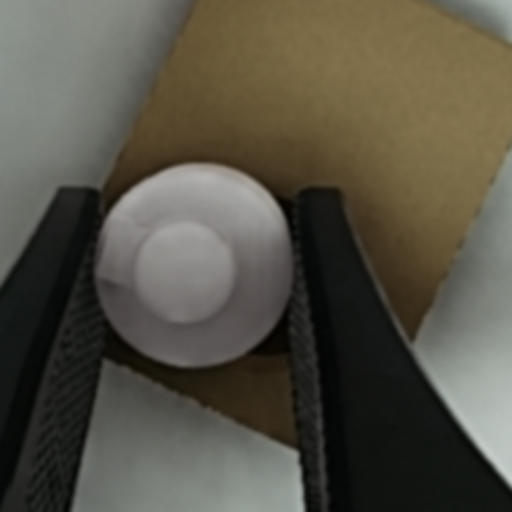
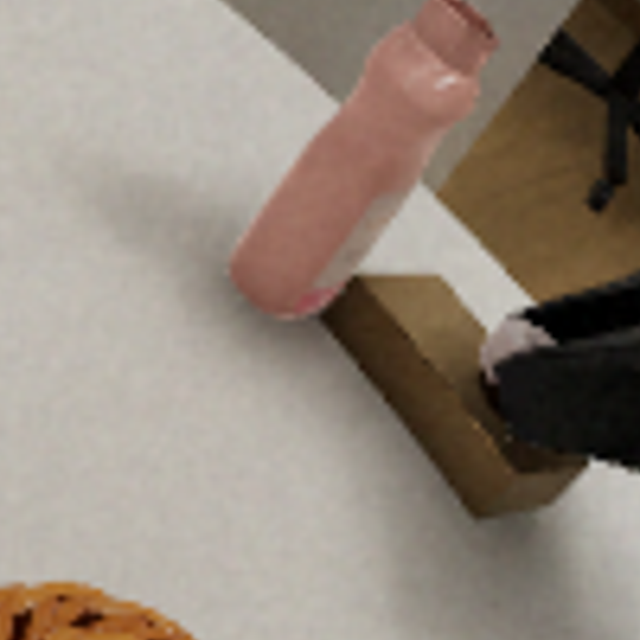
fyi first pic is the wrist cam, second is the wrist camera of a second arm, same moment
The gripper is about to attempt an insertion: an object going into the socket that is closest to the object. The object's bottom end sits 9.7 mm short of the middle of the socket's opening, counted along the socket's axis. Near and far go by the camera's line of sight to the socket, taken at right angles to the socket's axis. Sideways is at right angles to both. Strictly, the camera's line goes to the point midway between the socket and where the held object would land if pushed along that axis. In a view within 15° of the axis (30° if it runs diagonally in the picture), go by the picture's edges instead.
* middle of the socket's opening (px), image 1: (265,285)
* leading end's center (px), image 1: (201,253)
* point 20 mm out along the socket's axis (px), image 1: (263,313)
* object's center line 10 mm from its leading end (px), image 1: (196,263)
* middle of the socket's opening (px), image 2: (512,409)
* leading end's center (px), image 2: (512,384)
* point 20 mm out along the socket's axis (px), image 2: (552,365)
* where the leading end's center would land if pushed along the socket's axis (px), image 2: (493,405)
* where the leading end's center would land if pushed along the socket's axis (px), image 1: (206,243)

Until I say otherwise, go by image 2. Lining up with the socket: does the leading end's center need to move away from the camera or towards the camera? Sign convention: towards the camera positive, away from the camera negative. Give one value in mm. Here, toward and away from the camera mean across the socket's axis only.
-9.9

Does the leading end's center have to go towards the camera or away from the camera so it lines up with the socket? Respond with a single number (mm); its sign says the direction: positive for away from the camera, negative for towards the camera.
9.9

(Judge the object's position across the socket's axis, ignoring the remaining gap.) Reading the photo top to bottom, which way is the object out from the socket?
Toward the top

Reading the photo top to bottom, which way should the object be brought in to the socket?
Toward the bottom
